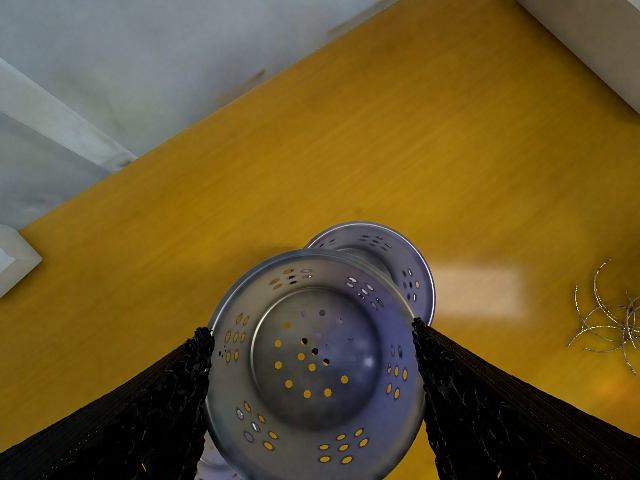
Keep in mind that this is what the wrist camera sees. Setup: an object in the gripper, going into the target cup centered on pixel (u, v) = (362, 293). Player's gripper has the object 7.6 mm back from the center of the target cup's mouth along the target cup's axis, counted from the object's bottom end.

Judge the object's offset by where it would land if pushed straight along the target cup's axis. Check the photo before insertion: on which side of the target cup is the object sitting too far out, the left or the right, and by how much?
The left, 23.3 mm

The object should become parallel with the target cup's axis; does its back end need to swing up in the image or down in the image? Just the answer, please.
down

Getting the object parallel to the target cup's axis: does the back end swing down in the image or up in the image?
down

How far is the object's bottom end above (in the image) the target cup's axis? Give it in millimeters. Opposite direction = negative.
-25.5
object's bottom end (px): (315, 351)
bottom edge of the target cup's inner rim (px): (364, 366)
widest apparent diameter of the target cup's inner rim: 141 px
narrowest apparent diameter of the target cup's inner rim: 135 px
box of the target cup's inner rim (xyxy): [294, 226, 429, 365]
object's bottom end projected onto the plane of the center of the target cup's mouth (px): (315, 347)
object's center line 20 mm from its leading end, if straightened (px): (315, 364)
